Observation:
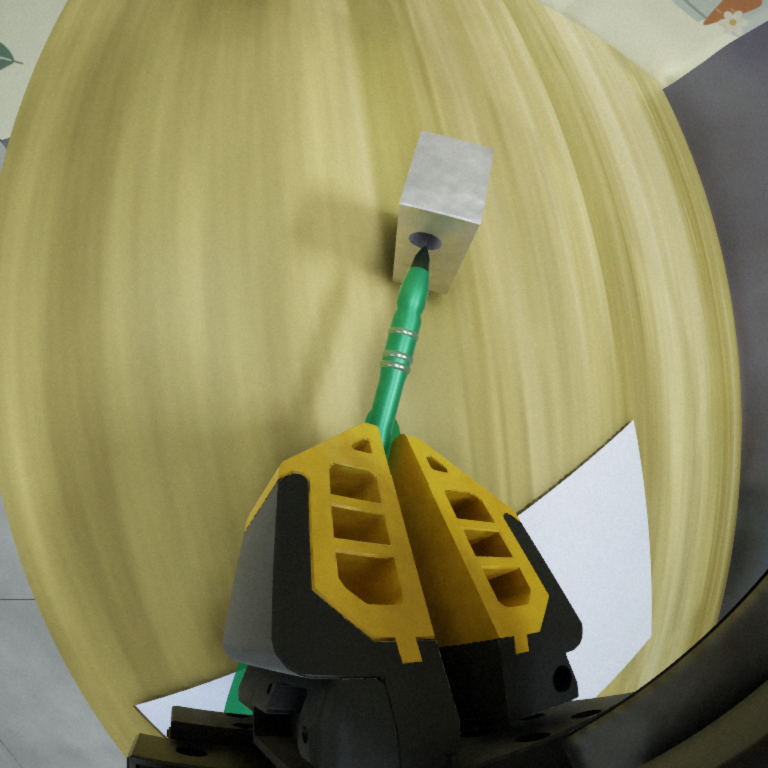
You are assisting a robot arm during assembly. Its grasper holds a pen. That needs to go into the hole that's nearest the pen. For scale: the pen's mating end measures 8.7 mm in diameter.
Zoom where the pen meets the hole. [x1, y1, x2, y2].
[360, 210, 510, 360]
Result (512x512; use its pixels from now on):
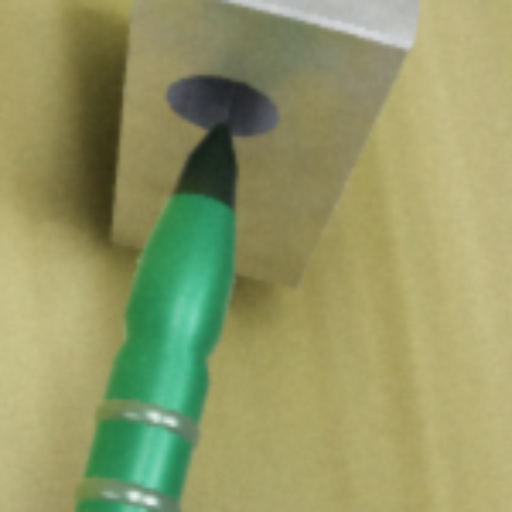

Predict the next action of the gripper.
Move the pen 3.8 mm toward the viewer. Then slide it straight in.

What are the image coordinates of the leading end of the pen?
(221, 127)

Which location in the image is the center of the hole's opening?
(222, 107)

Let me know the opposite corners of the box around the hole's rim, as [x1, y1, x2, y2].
[165, 75, 280, 136]

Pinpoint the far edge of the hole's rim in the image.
(216, 133)

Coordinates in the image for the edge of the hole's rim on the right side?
(279, 121)

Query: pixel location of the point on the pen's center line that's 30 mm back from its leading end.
(147, 426)

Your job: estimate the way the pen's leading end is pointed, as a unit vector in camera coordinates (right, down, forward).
[0.24, -0.96, 0.14]

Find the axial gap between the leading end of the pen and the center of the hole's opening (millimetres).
0.1 mm

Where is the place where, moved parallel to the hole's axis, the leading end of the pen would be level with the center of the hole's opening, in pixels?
(221, 127)

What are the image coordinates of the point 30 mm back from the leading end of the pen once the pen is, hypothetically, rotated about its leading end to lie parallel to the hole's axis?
(146, 427)
